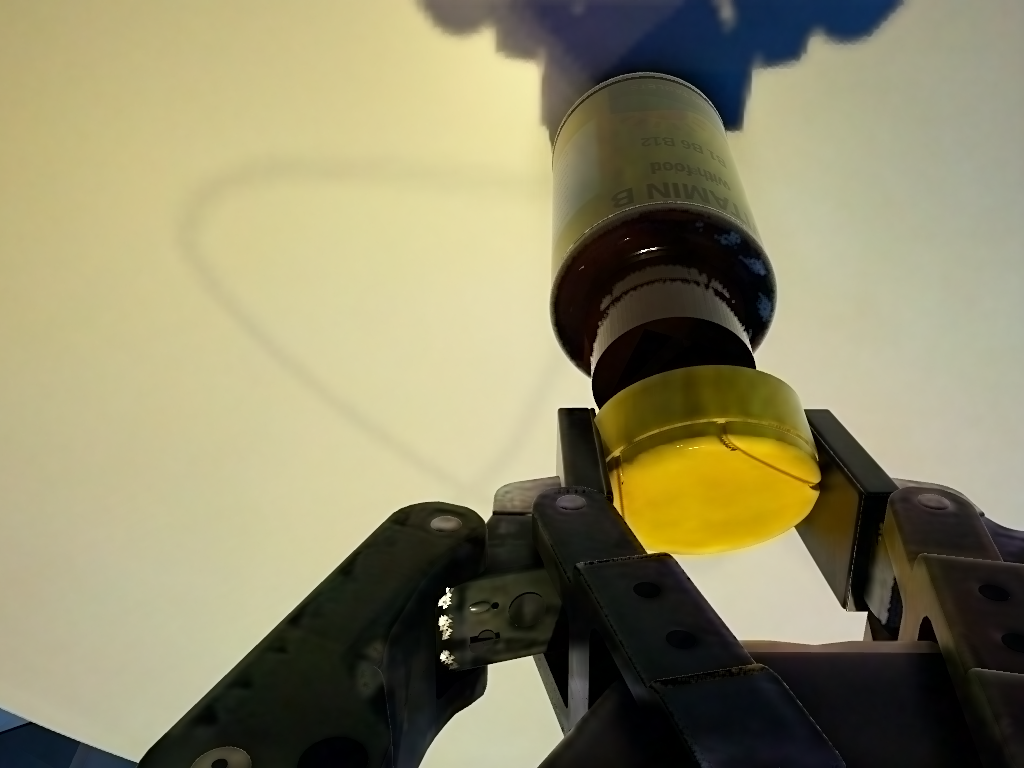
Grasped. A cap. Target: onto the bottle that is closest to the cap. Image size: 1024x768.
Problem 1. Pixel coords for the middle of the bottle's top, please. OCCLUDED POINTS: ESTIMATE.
(673, 382)

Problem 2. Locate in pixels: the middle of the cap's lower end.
(695, 429)

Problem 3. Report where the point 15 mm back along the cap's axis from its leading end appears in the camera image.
(706, 499)

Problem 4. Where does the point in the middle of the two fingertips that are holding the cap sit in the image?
(687, 454)

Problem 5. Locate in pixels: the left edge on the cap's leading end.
(591, 444)

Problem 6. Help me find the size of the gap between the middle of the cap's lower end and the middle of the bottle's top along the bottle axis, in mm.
11.8 mm

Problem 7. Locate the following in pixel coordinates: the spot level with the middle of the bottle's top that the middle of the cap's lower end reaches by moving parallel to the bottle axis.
(688, 388)

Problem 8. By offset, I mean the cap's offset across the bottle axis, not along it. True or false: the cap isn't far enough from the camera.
False

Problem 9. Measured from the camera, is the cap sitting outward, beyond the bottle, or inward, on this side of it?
Outward

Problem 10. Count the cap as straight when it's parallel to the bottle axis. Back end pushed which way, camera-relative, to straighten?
Toward the camera.

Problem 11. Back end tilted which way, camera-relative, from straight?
Away from the camera.
